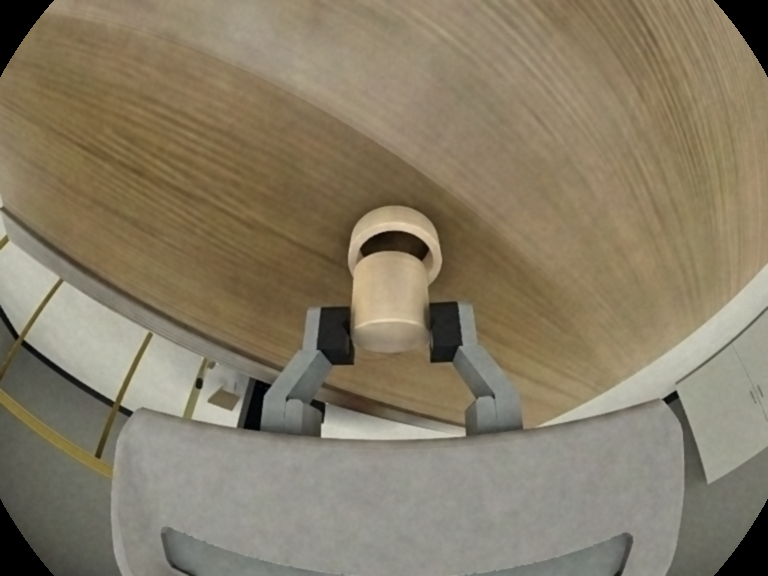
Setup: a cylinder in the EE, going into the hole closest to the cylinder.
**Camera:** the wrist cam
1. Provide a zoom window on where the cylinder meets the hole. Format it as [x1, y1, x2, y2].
[300, 190, 510, 400]
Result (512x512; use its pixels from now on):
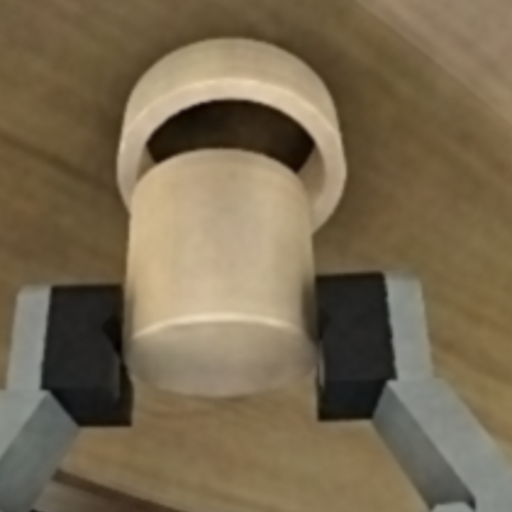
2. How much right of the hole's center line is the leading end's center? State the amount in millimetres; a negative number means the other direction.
-1.9
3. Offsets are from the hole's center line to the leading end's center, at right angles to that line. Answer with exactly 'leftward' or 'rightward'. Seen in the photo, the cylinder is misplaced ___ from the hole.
leftward
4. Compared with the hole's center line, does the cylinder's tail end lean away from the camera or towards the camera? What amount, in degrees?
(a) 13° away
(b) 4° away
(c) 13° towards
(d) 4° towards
a
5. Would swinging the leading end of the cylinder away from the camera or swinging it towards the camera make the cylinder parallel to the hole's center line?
away
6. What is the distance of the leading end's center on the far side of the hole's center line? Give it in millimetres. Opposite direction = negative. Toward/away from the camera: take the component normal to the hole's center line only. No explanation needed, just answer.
-0.8
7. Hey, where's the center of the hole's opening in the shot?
(230, 178)
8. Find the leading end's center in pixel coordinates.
(219, 202)
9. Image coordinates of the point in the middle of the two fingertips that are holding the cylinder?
(219, 288)
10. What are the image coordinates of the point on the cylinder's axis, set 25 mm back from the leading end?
(220, 339)
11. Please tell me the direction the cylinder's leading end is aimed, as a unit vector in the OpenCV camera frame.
[0.00, -0.84, 0.54]
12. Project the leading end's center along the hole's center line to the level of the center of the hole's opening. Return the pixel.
(220, 175)
